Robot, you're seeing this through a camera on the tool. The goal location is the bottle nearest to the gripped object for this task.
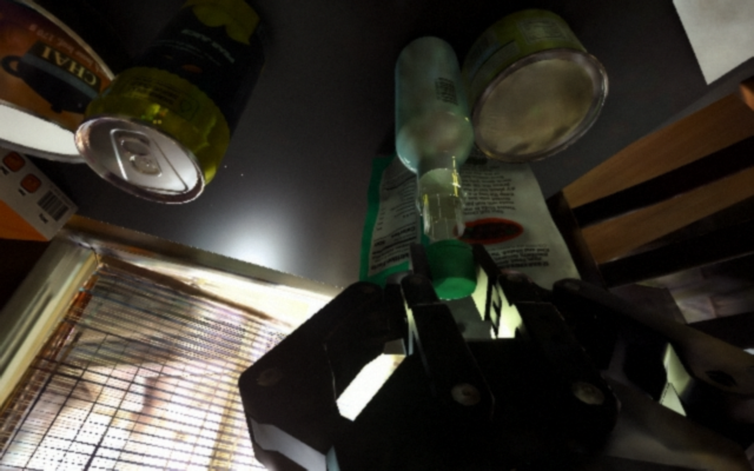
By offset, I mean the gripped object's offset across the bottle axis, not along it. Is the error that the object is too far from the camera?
Yes
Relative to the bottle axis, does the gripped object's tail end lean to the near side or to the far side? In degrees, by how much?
0 degrees
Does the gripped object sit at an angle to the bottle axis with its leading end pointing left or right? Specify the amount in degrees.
0 degrees
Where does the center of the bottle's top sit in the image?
(444, 230)
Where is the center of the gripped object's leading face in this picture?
(447, 253)
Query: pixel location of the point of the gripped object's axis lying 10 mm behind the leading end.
(449, 270)
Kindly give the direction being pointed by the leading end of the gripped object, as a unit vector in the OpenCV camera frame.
[0.02, -0.81, 0.59]
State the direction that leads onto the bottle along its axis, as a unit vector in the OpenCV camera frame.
[0.03, -0.81, 0.59]
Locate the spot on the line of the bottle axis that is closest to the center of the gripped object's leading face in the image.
(446, 245)
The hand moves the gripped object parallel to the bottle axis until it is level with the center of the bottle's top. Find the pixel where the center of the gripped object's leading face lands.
(445, 238)
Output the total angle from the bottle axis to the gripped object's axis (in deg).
0
